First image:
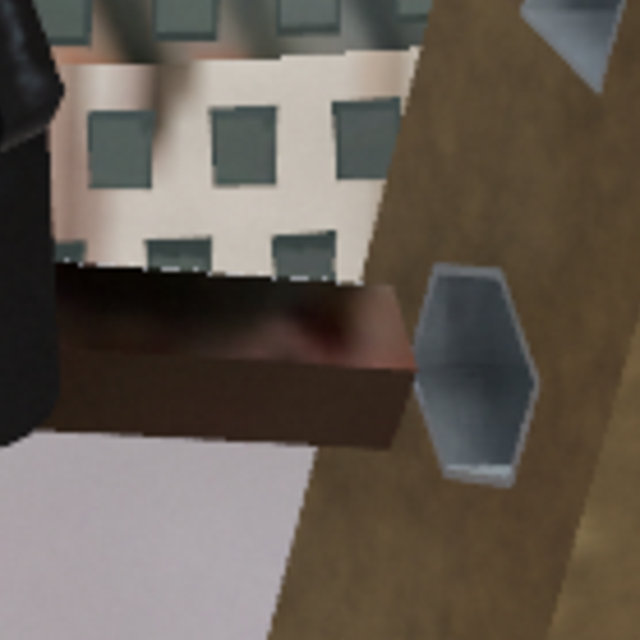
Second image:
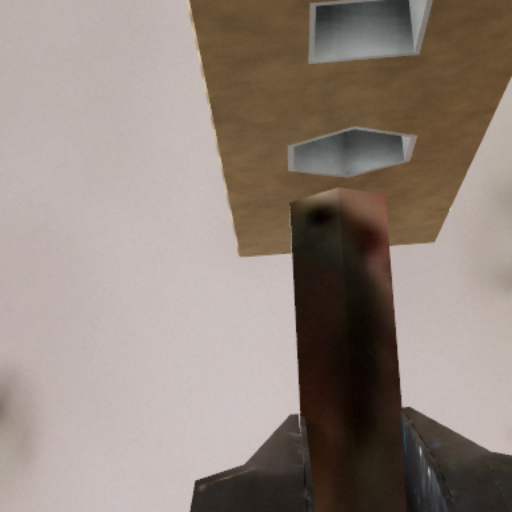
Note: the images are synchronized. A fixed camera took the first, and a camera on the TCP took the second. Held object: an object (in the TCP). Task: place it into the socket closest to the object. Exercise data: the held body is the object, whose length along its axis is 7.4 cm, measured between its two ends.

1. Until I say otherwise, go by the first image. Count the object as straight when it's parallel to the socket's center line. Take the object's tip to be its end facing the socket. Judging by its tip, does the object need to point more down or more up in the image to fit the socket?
up
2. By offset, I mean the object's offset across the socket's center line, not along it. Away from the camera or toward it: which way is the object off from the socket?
away
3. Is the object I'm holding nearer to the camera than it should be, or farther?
It's farther than it should be.
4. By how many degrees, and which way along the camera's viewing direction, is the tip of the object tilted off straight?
3.1° away from the camera
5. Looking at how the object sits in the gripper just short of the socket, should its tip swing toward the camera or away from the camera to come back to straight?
Its tip should swing 3.1° toward the camera.
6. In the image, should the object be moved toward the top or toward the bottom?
Bottom
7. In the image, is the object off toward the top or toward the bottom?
Top
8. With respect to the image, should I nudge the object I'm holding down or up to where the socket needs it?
down
